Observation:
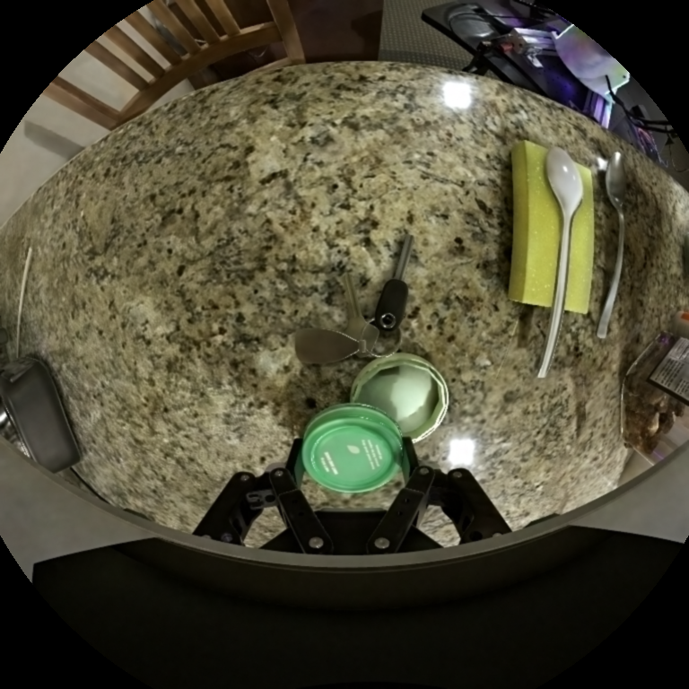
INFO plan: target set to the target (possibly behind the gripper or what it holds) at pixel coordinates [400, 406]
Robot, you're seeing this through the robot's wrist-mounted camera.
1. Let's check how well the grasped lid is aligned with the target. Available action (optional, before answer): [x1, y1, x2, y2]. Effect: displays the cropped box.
[180, 270, 500, 590]
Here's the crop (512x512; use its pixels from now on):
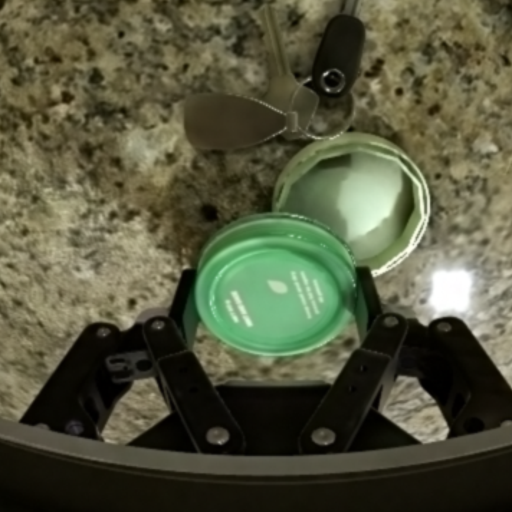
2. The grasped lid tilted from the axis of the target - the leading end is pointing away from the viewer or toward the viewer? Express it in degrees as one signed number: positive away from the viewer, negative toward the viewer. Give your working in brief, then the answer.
Leading end at (276, 281)
10 mm back along its center line: (276, 296)
If it were straight, that would be at (275, 295)
The difference has a component of 0.3 px away from the viewer
At about 1.8 px/mm, that's 0.3 / 1.8 = 0.2 mm
Its back end leans asin(0.2 / 10) = 1° that way, so its leading end points toward the viewer
Answer: -1
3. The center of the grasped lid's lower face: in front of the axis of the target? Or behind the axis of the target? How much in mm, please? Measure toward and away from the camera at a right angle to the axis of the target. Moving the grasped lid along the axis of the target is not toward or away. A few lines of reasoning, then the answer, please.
Leading end at (276, 281), target at (353, 218)
Gap along the axis ≈ 1.4 mm
Pushed straight on, it lands at (276, 280)
Its miss has a component of 52.1 px away from the viewer
Scale that way ≈ 1.92 px/mm
Offset = 52.1 / 1.92 = 27.1 mm
Answer: behind, 27.1 mm
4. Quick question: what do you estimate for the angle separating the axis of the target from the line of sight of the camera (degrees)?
30°
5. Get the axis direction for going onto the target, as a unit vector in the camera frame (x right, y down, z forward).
[0.04, -0.27, 0.96]
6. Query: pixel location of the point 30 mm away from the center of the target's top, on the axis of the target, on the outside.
(364, 259)
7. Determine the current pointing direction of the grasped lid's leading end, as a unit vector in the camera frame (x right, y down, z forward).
[0.03, -0.29, 0.96]
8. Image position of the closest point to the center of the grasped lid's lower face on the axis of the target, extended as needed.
(353, 220)
